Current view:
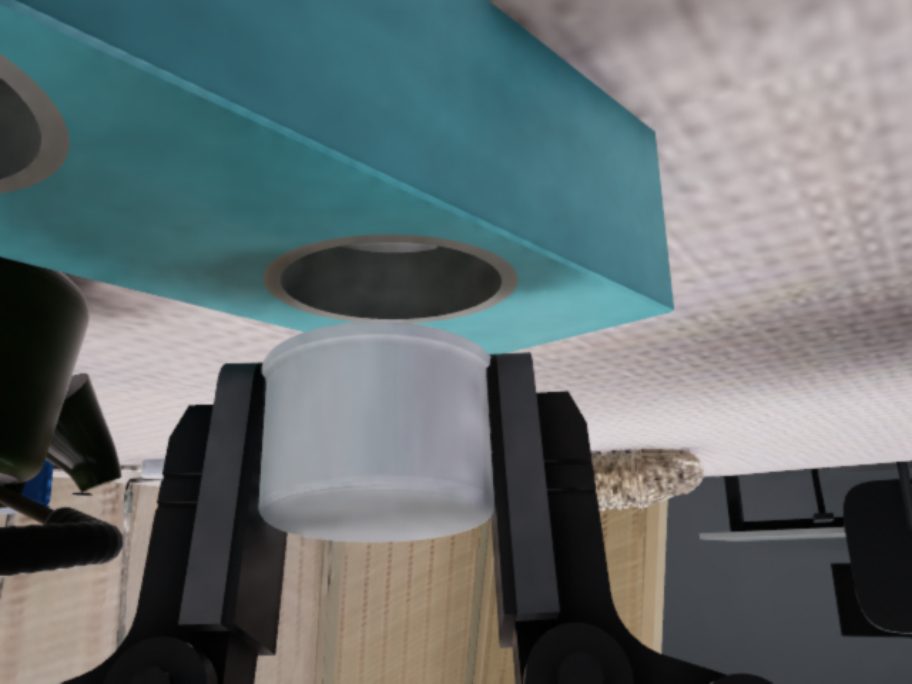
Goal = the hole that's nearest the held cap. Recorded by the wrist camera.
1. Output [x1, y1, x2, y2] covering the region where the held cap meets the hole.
[110, 154, 640, 684]
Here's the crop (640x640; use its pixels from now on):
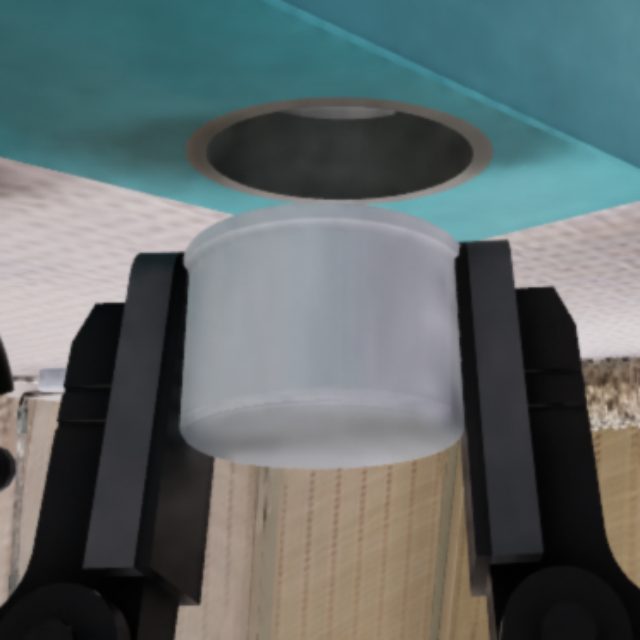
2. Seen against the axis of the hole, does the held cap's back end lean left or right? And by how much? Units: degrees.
0 degrees
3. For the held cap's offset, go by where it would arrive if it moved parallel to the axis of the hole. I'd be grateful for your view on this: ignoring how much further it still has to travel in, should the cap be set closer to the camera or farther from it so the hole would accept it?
farther
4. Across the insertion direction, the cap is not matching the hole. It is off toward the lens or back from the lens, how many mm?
Toward the lens, 4.6 mm.
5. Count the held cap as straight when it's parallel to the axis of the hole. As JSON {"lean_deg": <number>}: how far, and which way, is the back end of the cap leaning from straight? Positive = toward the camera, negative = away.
{"lean_deg": 10}
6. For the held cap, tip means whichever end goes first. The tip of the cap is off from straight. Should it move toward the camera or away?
toward
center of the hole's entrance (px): (341, 159)
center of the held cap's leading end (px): (326, 265)
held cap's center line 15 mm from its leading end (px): (325, 384)
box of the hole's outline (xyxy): [206, 106, 473, 199]
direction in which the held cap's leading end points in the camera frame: [-0.03, -0.90, 0.44]
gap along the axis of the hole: 15.6 mm
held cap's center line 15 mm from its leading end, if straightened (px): (326, 388)
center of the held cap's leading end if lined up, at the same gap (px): (341, 274)
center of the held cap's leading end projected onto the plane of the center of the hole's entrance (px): (327, 146)
